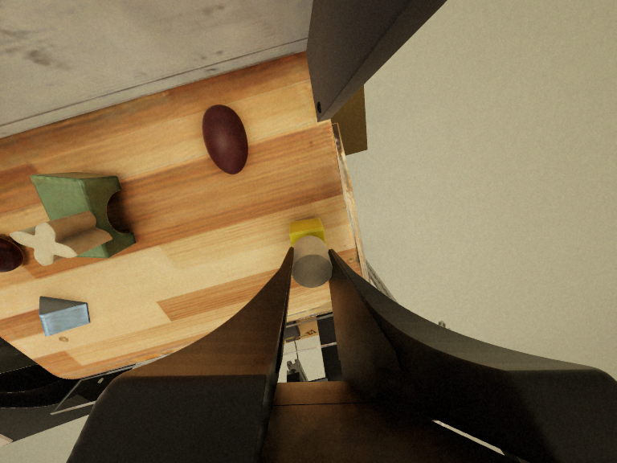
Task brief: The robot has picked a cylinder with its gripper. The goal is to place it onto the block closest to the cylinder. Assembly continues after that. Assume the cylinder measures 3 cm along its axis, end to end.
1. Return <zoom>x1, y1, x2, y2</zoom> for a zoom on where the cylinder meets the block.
<zoom>250, 190, 350, 290</zoom>
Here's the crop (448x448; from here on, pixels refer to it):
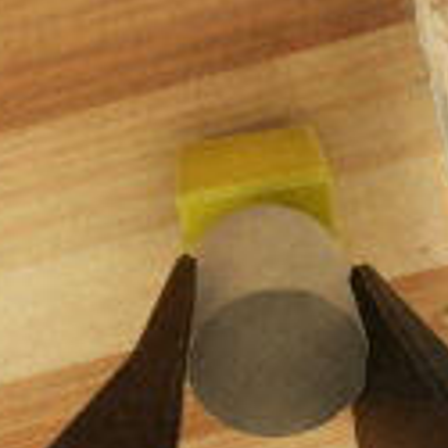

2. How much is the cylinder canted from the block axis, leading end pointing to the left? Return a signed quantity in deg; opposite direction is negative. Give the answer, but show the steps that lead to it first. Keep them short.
Leading end at [265, 272]
20 mm back along its center line: [273, 331]
If it were straight, that would be at [276, 330]
The difference has a component of 3.1 px to the left
At about 6.01 px/mm, that's 3.1 / 6.01 = 0.5 mm
Its rear end leans asin(0.5 / 20) = 1° that way, so its leading end points to the right
Answer: -1

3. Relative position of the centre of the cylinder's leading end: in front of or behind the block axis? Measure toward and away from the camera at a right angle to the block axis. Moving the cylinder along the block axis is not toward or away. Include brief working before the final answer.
Leading end at [265, 272], block at [263, 251]
Gap along the axis ≈ 2.4 mm
Pushed straight on, it lands at [264, 266]
Its miss has a component of 14.5 px away from the viewer
Scale that way ≈ 4.63 px/mm
Offset = 14.5 / 4.63 = 3.1 mm
Answer: behind

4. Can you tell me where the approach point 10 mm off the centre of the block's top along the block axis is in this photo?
[268, 277]
